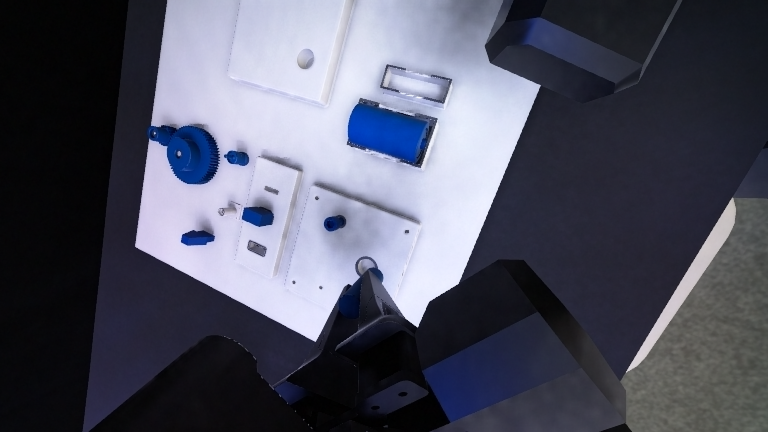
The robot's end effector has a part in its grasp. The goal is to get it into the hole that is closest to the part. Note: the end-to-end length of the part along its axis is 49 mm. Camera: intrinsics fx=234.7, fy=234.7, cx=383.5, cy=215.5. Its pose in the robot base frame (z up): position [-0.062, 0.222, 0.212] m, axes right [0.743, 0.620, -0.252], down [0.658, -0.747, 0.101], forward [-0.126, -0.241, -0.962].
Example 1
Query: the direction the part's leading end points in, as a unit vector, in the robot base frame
[-0.01, 0.02, -1.00]
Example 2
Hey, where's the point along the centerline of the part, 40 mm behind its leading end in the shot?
(355, 299)
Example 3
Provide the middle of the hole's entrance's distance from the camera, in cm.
22.2 cm
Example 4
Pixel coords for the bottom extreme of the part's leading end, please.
(374, 286)
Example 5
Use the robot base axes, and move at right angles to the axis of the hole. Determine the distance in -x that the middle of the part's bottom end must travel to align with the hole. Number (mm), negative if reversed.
10.2
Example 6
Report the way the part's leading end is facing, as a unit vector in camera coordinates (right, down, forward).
[0.25, -0.12, 0.96]
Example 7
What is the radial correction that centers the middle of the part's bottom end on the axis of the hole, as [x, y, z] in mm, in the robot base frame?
[-10.2, -10.6, 0.0]
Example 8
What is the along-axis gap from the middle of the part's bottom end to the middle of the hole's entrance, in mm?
23.8 mm
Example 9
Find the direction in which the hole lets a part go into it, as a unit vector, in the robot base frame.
[0.00, 0.00, -1.00]
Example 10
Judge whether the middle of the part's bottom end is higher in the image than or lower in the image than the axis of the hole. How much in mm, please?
higher, 1.6 mm
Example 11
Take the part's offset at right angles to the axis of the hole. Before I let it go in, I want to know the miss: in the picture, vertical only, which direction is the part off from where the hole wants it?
Up
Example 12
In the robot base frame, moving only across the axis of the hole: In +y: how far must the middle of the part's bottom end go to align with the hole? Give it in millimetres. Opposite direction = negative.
-10.6
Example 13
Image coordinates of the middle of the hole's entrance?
(366, 268)
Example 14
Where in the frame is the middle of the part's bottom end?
(374, 276)
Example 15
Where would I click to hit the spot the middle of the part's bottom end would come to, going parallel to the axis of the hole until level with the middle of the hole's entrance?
(381, 267)
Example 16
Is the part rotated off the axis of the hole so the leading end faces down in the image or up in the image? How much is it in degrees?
up, 1 degree
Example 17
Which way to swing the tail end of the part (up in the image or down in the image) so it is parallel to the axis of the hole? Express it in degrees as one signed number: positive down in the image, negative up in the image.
-1
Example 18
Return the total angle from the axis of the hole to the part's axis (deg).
1 degree
